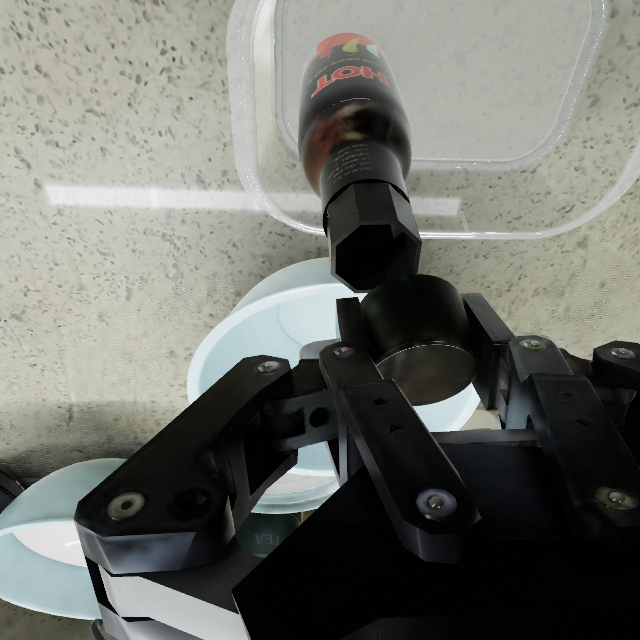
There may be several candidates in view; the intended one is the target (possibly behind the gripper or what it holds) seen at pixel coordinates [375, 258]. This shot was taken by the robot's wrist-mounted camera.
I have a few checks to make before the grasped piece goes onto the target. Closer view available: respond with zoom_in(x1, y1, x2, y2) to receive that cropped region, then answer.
zoom_in(270, 150, 560, 440)
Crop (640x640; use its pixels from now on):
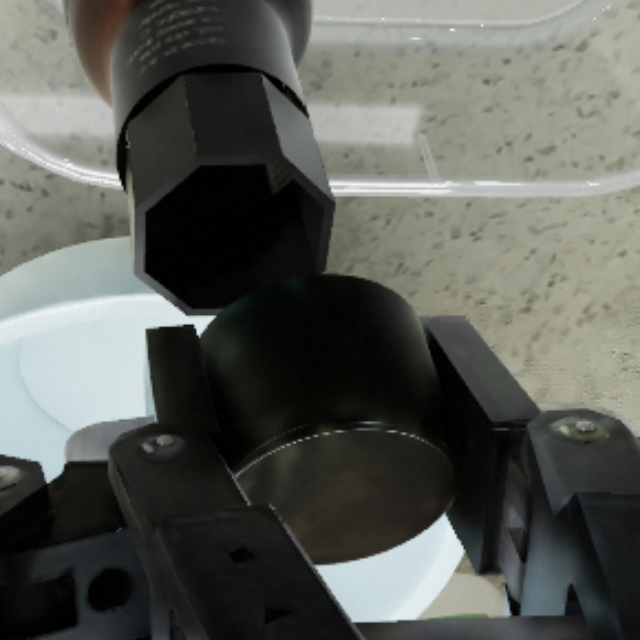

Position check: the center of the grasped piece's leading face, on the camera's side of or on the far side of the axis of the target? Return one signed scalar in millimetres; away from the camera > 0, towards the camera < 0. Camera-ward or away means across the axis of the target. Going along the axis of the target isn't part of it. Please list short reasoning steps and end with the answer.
Leading end at (304, 356), target at (232, 240)
Gap along the axis ≈ 3.4 mm
Pushed straight on, it lands at (300, 341)
Its miss has a component of 113.5 px away from the camera
Scale that way ≈ 5.39 px/mm
Offset = 113.5 / 5.39 = 21.1 mm
Answer: 21.1

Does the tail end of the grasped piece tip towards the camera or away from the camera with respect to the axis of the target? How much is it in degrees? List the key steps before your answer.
Leading end at (304, 356)
20 mm back along its center line: (327, 467)
If it were straight, that would be at (328, 457)
The difference has a component of 10.2 px away from the camera
At about 4.97 px/mm, that's 10.2 / 4.97 = 2.1 mm
Its tail end leans asin(2.1 / 20) = 6° that way, so its leading end points towards the camera
Answer: away, 6 deg
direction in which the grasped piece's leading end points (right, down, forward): [-0.05, -0.75, 0.66]
